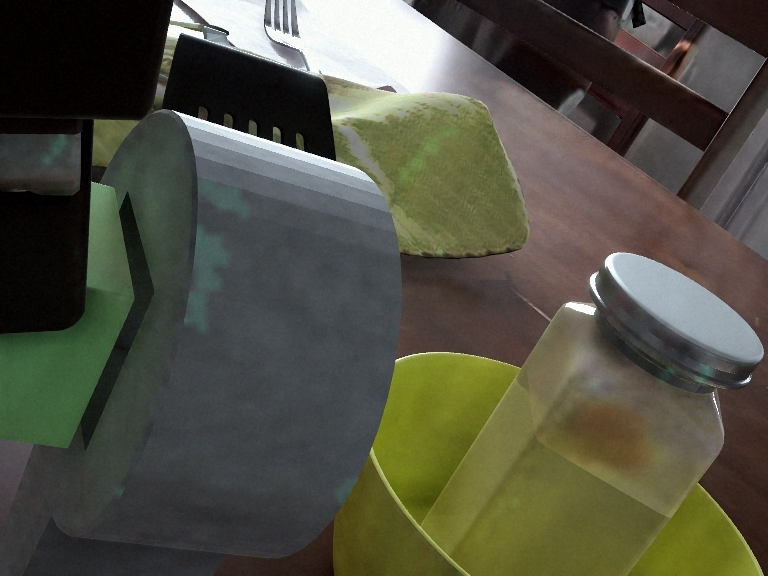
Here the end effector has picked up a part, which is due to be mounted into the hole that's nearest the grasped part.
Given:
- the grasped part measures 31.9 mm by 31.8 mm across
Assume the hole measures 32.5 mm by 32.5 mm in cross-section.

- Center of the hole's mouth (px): [107, 316]
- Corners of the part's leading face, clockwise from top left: [114, 186], [135, 298], [67, 450], [56, 327]
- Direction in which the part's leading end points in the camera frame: [0.85, 0.21, 0.48]
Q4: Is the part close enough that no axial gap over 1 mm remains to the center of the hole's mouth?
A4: No
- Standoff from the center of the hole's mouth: 3.1 mm
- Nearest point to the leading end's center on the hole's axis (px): [89, 313]
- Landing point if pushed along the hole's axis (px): [109, 318]
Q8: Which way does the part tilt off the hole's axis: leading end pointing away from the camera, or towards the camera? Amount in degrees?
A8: 0 degrees
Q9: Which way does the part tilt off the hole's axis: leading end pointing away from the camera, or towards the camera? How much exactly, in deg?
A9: 0 degrees
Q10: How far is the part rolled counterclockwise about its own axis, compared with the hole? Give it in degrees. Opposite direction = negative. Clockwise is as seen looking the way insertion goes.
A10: -4
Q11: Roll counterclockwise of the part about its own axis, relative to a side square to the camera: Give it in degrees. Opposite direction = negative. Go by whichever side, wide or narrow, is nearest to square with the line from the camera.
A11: -36
